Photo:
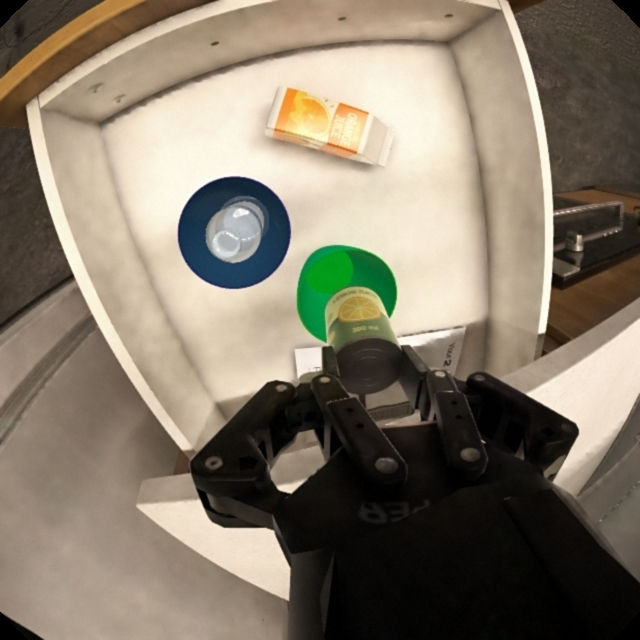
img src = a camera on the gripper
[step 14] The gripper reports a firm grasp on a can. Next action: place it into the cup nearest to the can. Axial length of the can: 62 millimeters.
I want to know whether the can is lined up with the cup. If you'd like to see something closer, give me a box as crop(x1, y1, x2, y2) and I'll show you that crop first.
crop(270, 200, 480, 410)
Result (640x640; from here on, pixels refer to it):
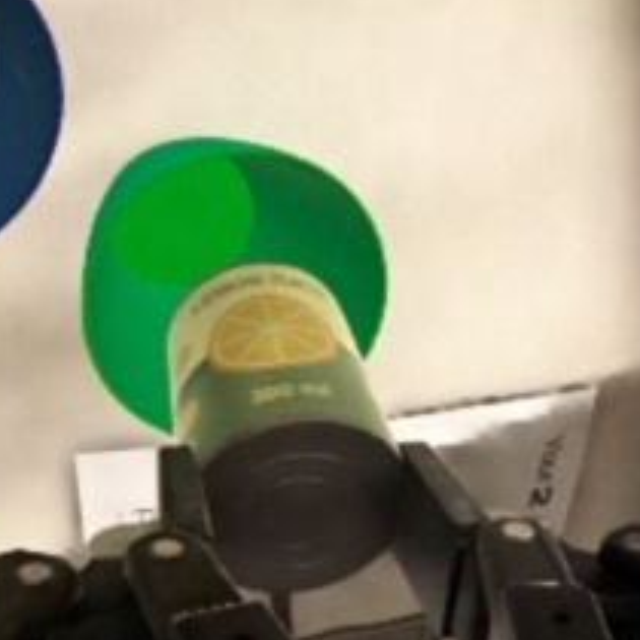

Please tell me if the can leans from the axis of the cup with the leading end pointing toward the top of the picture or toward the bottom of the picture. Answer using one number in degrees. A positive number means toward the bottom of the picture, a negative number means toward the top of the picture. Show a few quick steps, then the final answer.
Leading end at [256, 339]
50 mm back along its center line: [288, 473]
If it were straight, that would be at [322, 443]
The difference has a component of 28.8 px toward the bottom of the picture
At about 4.48 px/mm, that's 28.8 / 4.48 = 6.4 mm
Its rear end leans asin(6.4 / 50) = 7° that way, so its leading end points toward the top of the picture
Final answer: -7

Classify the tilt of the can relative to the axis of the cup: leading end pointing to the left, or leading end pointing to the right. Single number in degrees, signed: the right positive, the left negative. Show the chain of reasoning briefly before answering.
Leading end at [256, 339]
50 mm back along its center line: [288, 473]
If it were straight, that would be at [322, 443]
The difference has a component of 30.2 px to the left
At about 4.97 px/mm, that's 30.2 / 4.97 = 6.1 mm
Its rear end leans asin(6.1 / 50) = 7° that way, so its leading end points to the right
Final answer: 7

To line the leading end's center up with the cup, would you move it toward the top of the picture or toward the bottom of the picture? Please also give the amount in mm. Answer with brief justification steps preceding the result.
Leading end at [256, 339], cup at [241, 305]
Gap along the axis ≈ 8.9 mm
Pushed straight in, it lands at [246, 324]
Its miss has a component of 19.7 px toward the bottom of the picture
Scale that way ≈ 3.78 px/mm
Offset = 19.7 / 3.78 = 5.2 mm
Final answer: Up, 5.2 mm

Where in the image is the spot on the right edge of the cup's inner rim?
[383, 298]

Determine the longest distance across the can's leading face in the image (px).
176 px

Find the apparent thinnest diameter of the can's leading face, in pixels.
149 px

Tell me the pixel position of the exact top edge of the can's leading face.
[261, 259]

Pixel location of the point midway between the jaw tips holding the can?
[289, 486]

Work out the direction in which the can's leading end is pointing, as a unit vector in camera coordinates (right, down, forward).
[-0.03, -0.54, 0.84]
